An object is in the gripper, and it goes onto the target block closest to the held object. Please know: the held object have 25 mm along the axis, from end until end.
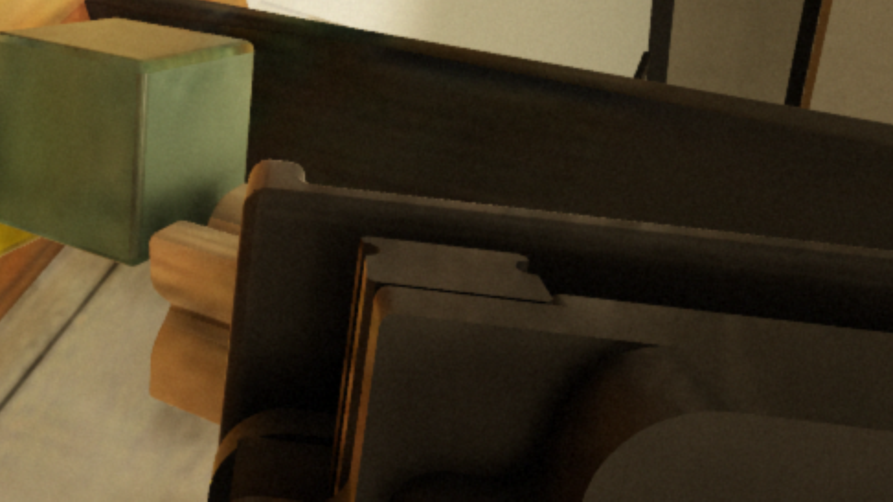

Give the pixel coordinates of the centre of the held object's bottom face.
(199, 284)
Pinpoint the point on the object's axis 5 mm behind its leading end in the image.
(227, 293)
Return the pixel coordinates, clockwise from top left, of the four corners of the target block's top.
(144, 62), (258, 41), (245, 217), (134, 271)
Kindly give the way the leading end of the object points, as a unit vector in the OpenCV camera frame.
[-0.85, -0.18, 0.49]
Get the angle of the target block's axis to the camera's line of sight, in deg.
58°
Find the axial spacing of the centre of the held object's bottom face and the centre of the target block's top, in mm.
4 mm
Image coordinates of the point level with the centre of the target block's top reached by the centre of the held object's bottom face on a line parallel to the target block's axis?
(175, 276)
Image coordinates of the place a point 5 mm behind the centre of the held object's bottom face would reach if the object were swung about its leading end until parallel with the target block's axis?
(227, 293)
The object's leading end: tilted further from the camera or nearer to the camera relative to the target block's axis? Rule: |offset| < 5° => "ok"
ok
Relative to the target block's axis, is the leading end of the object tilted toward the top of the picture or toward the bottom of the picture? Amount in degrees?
0°
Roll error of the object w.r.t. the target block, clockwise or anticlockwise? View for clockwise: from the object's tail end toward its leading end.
anticlockwise
